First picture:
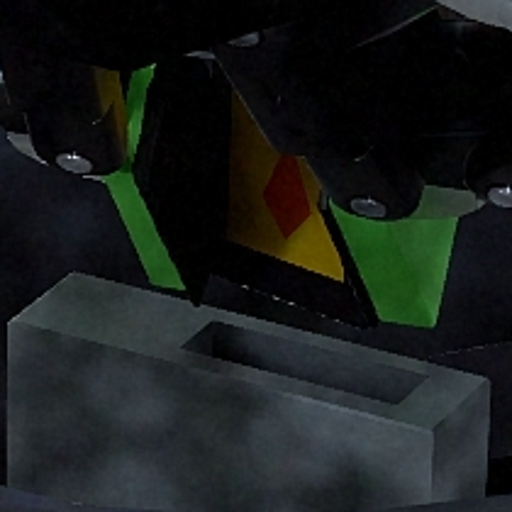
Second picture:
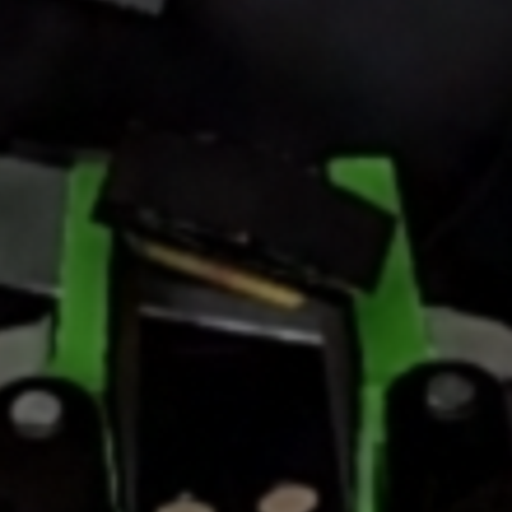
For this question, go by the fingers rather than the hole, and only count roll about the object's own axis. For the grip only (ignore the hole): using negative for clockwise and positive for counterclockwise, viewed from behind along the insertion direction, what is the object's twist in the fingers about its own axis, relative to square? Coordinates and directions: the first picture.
-22°
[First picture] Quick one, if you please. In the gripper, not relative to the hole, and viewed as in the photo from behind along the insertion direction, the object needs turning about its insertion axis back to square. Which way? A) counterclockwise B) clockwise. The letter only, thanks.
A
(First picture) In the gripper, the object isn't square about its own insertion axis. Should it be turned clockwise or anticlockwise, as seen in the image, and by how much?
anticlockwise, 22°
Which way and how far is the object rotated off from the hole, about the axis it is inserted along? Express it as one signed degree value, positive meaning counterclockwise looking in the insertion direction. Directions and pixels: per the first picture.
-10°
